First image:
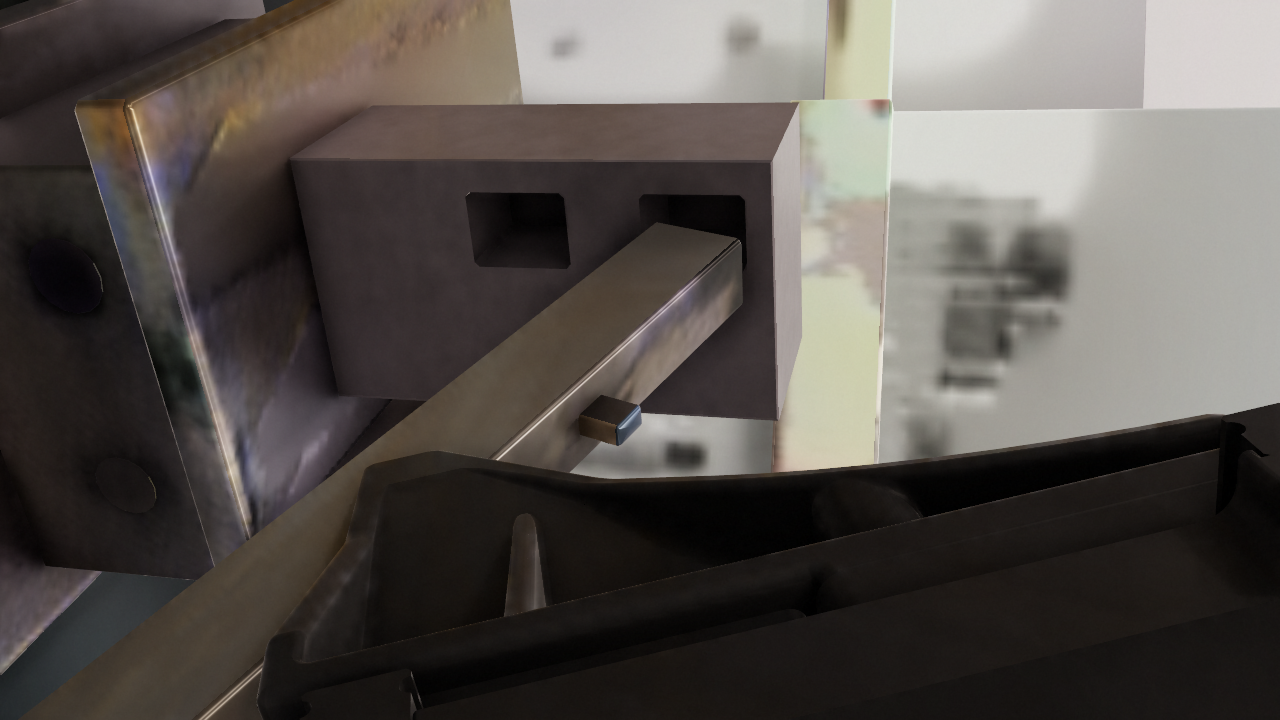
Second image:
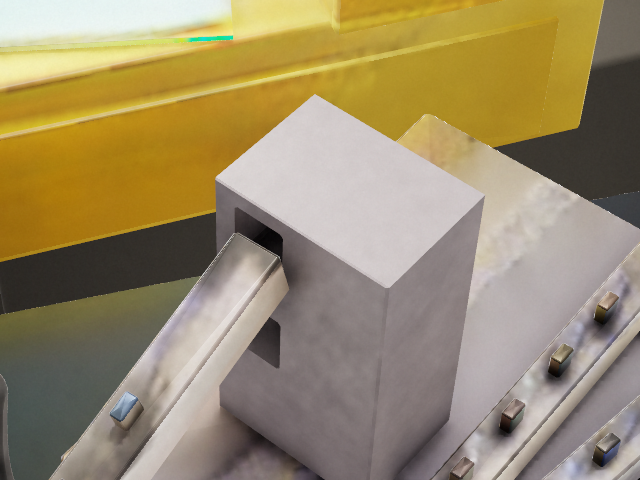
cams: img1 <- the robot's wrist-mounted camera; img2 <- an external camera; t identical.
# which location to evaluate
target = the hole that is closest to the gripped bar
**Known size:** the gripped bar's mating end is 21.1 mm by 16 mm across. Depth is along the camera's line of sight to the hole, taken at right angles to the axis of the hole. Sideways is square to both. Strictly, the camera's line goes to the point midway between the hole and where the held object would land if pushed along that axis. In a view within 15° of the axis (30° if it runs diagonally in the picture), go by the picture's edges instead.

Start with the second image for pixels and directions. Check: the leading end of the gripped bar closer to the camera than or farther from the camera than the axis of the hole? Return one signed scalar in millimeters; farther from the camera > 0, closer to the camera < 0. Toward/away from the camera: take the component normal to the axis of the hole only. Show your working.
The second image: leading end at (263, 259), hole at (258, 247)
The first image: leading end at (699, 262), hole at (693, 234)
Let g be the gap along the axis, d the offset away from the second image's camera, and s the offset downward in the second image
s ≈ 3.5 mm
In the second image it looks 1.0 mm out along the axis: 0.87 g + 0.5 d = 1.0
In the first image it looks 4.1 mm across the axis (right is positive): -1.0 d + 0.02 s = 4.1
Solving: g = 3.5 mm, d = -4.0 mm
Final answer: -4.0

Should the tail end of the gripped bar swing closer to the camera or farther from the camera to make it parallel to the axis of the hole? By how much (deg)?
Closer, 14°

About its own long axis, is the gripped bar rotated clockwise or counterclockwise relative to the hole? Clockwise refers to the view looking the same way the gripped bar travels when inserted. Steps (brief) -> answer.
Across its leading end, its midline runs from (240, 245) to (287, 272)
Matched to the hole, that would run from (241, 246) to (286, 272)
So it's rolled about 2° clockwise
Final answer: Clockwise

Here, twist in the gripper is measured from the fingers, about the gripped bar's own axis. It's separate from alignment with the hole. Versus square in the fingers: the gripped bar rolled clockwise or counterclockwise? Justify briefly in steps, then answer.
Across its leading end, its midline runs from (240, 245) to (287, 272)
Square in the fingers, that would run from (241, 247) to (286, 271)
So it's rolled about 7° clockwise
Final answer: Clockwise

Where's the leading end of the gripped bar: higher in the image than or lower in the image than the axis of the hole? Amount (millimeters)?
Lower, 3.5 mm

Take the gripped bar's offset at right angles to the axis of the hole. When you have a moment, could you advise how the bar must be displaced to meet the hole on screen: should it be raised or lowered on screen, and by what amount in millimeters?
Raised, 3.5 mm

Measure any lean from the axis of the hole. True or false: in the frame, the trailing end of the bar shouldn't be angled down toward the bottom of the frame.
True
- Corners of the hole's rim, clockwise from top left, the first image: (638, 194), (744, 195), (747, 273), (644, 271)
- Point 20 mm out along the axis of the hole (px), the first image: (673, 270)
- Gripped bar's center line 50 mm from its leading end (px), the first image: (569, 376)
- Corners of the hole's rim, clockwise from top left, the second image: (234, 205), (283, 236), (281, 288), (234, 257)
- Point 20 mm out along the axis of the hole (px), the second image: (211, 289)
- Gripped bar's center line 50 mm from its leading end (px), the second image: (157, 402)
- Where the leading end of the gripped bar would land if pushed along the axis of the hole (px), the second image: (271, 251)
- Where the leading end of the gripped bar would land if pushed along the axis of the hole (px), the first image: (702, 256)

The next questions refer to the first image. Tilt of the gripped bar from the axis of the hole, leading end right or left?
Right

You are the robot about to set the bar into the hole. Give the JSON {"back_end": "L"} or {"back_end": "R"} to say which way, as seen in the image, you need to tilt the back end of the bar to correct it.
{"back_end": "R"}
